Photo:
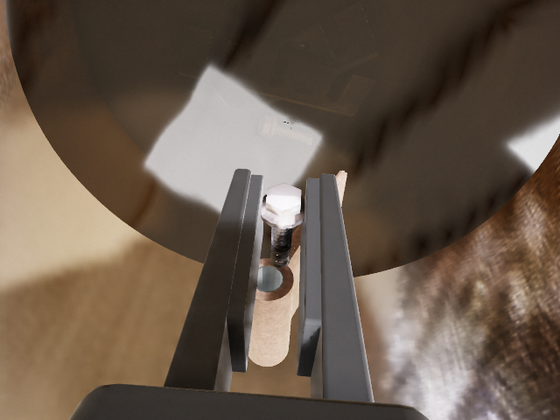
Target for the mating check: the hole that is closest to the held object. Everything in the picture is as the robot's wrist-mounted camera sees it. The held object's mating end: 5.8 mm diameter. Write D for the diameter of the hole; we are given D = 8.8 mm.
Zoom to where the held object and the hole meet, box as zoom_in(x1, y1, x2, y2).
zoom_in(170, 150, 340, 320)
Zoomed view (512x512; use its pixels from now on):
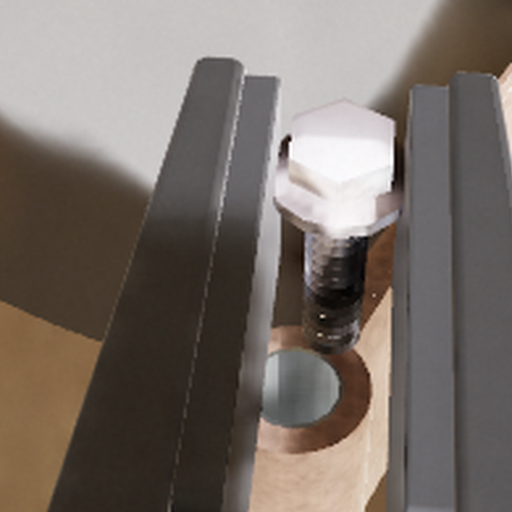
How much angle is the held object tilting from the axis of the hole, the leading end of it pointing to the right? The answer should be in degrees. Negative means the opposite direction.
0
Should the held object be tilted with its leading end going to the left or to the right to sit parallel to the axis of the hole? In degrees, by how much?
0 degrees
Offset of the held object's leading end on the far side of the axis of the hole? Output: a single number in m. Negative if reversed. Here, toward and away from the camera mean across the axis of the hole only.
0.005
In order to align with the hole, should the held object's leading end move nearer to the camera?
yes
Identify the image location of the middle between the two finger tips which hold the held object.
(341, 172)
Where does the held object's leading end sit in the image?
(331, 336)
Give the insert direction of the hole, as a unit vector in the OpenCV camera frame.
[-0.03, 0.71, 0.70]
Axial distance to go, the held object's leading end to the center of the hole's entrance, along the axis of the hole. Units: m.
0.002 m
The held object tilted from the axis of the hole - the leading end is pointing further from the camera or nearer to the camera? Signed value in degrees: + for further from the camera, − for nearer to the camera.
3
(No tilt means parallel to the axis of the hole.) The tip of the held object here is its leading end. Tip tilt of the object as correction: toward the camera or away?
As correction, the tip should be tilted 3° toward the camera.
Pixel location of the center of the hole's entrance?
(294, 387)
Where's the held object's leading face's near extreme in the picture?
(331, 360)
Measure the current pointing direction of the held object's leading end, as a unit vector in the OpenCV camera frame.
[-0.03, 0.68, 0.73]
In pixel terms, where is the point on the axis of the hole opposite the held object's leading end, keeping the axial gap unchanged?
(294, 372)
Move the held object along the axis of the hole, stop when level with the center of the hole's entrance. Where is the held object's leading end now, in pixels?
(330, 350)
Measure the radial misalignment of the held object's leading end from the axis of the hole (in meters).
0.006 m
